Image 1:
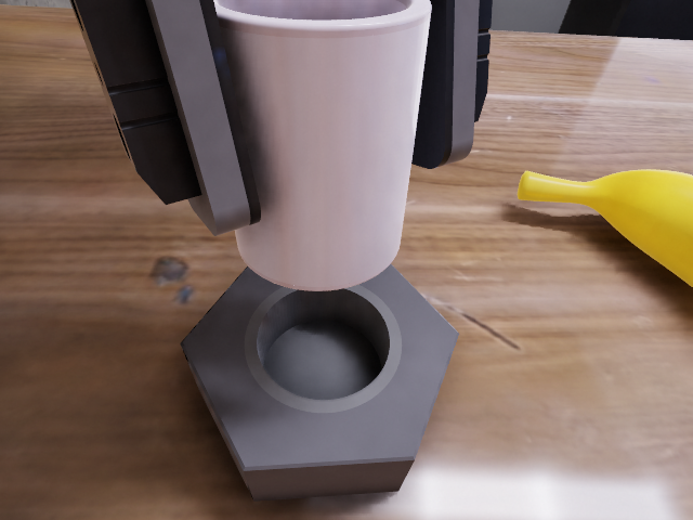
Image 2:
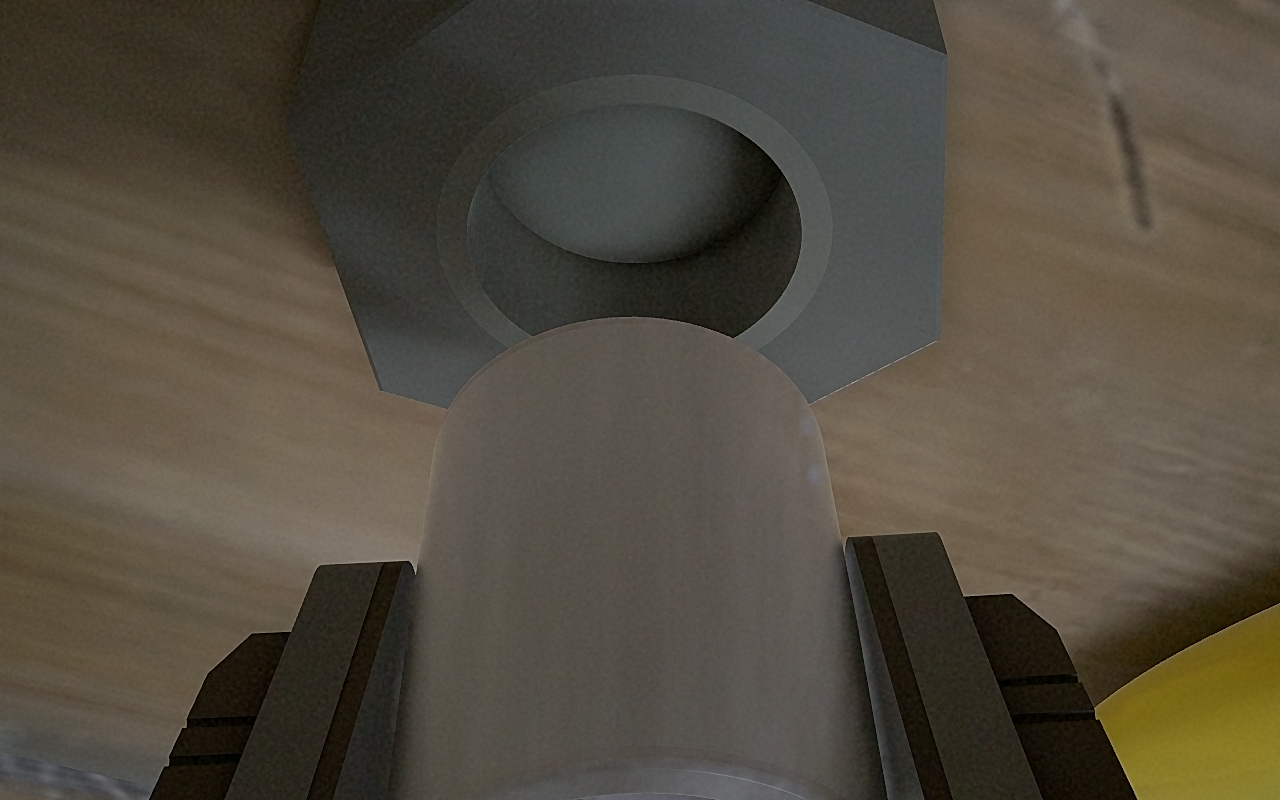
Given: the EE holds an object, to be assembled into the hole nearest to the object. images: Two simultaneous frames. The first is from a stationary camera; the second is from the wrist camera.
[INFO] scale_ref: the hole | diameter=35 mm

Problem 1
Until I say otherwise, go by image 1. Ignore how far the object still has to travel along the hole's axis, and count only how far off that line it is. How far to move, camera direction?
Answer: 3 mm toward the camera.

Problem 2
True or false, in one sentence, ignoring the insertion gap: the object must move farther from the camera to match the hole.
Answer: False, it must not move farther from the camera.

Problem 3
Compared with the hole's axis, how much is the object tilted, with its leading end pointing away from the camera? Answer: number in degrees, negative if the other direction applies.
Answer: -6

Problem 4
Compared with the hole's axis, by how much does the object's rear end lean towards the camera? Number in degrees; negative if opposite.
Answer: -6

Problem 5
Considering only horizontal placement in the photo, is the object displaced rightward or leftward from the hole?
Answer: It's displaced leftward.

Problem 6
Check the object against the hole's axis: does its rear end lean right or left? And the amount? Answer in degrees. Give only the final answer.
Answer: 2° left

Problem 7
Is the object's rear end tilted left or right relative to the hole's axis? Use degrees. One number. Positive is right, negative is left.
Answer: -2

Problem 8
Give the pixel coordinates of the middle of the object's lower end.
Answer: (319, 235)

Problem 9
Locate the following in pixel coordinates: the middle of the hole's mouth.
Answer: (324, 337)

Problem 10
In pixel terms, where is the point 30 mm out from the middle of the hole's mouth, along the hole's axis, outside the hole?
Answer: (327, 260)

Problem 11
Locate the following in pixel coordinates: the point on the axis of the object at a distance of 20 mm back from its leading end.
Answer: (317, 147)

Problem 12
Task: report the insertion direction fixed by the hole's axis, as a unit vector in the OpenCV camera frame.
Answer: [-0.06, 0.68, 0.73]

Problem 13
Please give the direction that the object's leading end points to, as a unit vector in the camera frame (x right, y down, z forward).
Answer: [-0.02, 0.76, 0.65]

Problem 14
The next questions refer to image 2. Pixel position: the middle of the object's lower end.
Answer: (629, 472)

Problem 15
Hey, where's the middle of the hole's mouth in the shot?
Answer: (634, 243)

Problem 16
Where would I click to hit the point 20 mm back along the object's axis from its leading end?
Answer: (633, 647)

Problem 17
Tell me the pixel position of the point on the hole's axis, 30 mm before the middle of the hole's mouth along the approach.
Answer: (633, 456)

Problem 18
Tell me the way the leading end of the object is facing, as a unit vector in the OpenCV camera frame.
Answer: [-0.02, -0.63, 0.78]

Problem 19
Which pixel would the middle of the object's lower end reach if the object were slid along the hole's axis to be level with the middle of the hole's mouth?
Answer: (630, 219)

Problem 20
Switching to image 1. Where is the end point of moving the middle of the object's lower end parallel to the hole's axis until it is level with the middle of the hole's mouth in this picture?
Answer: (317, 328)
